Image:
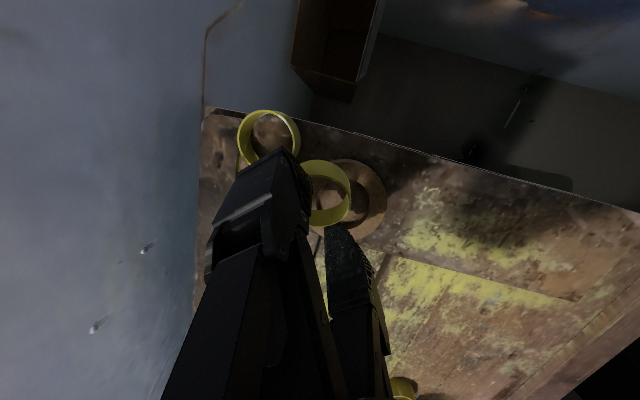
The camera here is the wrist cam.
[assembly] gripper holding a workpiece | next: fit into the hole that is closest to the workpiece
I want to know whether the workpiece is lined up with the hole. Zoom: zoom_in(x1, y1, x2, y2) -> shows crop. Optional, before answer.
zoom_in(250, 110, 420, 280)
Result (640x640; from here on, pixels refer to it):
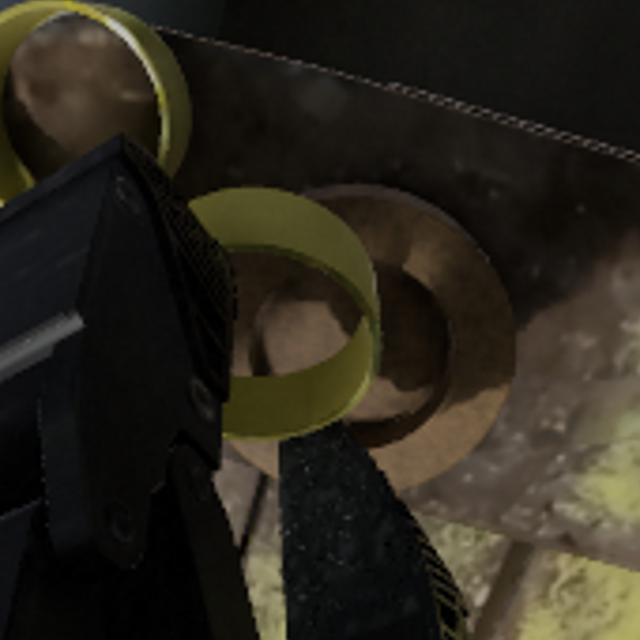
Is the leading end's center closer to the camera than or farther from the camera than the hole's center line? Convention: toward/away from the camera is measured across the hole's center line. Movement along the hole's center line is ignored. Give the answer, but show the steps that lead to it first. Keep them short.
Leading end at (257,293), hole at (350,358)
Gap along the axis ≈ 22.5 mm
Pushed straight in, it lands at (267,265)
Its miss has a component of 82.1 px closer to the camera
Scale that way ≈ 3.81 px/mm
Offset = 82.1 / 3.81 = 21.5 mm
=> Closer
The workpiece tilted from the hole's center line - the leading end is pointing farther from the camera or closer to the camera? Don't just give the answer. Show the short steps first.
If it were straight, the workpiece would be seen about 18° from end-on
It's seen about 37° from end-on
Its back end leans 37 - 18 = 19° farther from the camera, so its leading end points closer to the camera
=> Closer
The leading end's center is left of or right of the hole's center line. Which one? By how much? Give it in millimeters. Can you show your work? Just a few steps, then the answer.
Leading end at (257,293), hole at (350,358)
Gap along the axis ≈ 22.5 mm
Pushed straight in, it lands at (267,265)
Its miss has a component of 94.6 px left
Scale that way ≈ 4.04 px/mm
Offset = 94.6 / 4.04 = 23.4 mm
=> 23.4 mm left
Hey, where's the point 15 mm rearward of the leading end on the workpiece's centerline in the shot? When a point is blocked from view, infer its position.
(253,337)
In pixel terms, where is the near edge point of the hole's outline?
(365,257)
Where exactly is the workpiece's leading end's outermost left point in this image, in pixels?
(138,283)
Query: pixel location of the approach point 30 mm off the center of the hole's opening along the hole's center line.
(352,411)
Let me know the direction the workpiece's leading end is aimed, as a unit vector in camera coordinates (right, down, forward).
[0.05, -0.64, 0.77]
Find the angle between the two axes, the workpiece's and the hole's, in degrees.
19
